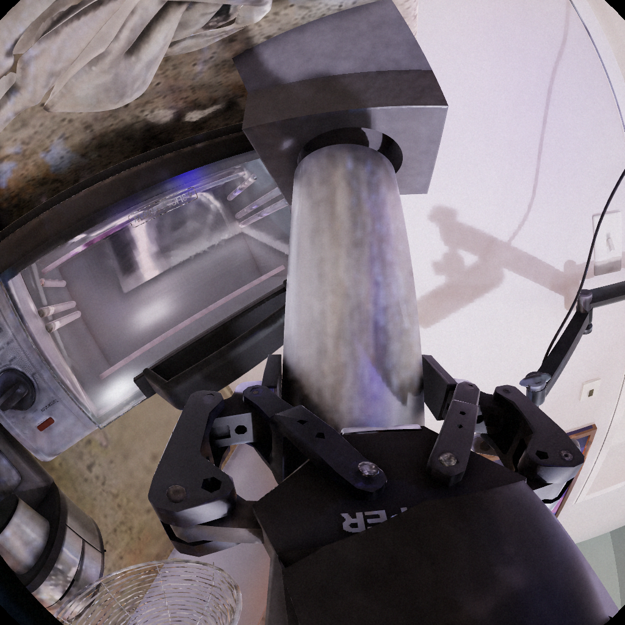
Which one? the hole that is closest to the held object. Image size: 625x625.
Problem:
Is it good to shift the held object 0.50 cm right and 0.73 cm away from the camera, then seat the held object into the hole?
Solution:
Not yet. That move goes the wrong way. Tilt the held object's rear end 5° away from the camera, pivoting on its leading end. Shift the held object 0.50 cm right and 0.73 cm towards the camera. Then guide it straight in.

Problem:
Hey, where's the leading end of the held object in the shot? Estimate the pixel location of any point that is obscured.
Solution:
(344, 178)

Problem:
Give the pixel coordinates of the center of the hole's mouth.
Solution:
(350, 163)

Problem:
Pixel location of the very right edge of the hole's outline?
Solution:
(402, 160)

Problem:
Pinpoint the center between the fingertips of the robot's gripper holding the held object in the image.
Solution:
(346, 363)

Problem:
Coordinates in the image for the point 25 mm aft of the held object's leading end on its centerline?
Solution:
(346, 207)

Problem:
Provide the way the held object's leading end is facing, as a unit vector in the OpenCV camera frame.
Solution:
[0.00, -0.97, 0.24]

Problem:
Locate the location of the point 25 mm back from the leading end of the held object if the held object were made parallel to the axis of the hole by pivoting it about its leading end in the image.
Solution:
(347, 209)

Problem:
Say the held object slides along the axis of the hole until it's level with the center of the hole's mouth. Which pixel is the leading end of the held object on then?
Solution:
(343, 169)
